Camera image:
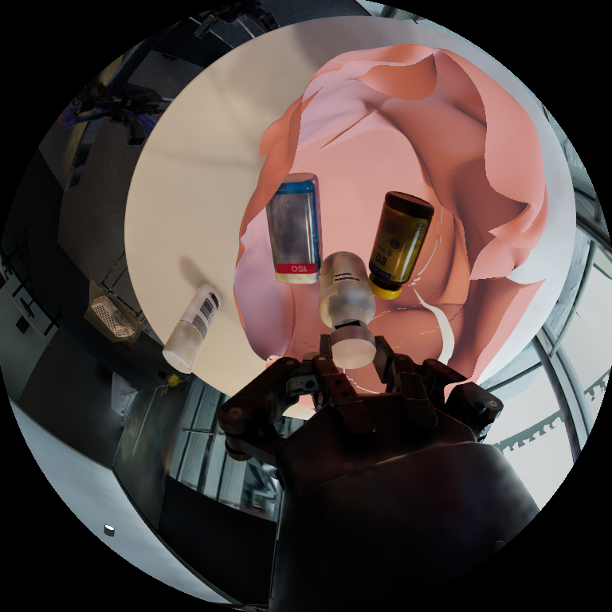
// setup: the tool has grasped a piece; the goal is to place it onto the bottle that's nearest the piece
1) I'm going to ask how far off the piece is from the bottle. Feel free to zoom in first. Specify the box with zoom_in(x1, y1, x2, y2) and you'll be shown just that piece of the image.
zoom_in(300, 280, 400, 380)
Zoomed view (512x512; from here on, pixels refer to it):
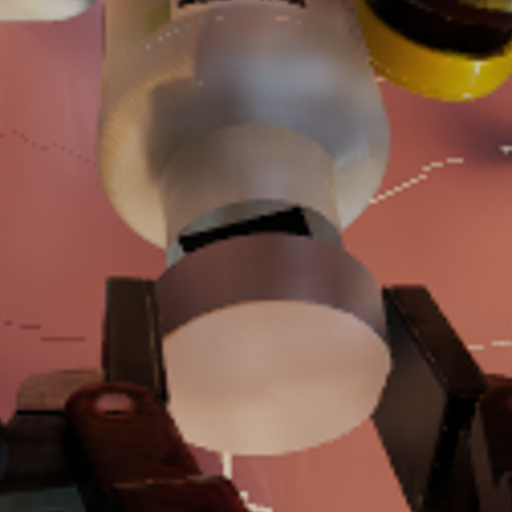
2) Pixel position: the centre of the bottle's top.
(255, 261)
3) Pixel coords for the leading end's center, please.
(262, 320)
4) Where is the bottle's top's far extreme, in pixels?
(260, 316)
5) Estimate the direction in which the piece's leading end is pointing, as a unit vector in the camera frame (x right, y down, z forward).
[0.09, -0.63, 0.77]
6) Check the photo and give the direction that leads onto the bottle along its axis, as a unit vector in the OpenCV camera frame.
[0.06, -0.68, 0.73]
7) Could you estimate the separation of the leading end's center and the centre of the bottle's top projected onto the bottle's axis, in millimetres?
13.9
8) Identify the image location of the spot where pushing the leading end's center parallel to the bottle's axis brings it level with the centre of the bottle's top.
(255, 254)
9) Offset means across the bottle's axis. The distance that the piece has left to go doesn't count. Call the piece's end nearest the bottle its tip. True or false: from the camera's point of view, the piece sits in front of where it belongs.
True
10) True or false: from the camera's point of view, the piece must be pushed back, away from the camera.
True
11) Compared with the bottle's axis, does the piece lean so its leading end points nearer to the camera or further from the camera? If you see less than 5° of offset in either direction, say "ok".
ok
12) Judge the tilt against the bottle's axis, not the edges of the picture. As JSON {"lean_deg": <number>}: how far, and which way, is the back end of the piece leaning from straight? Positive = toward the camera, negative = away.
{"lean_deg": 3.9}
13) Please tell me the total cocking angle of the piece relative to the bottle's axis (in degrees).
3.9
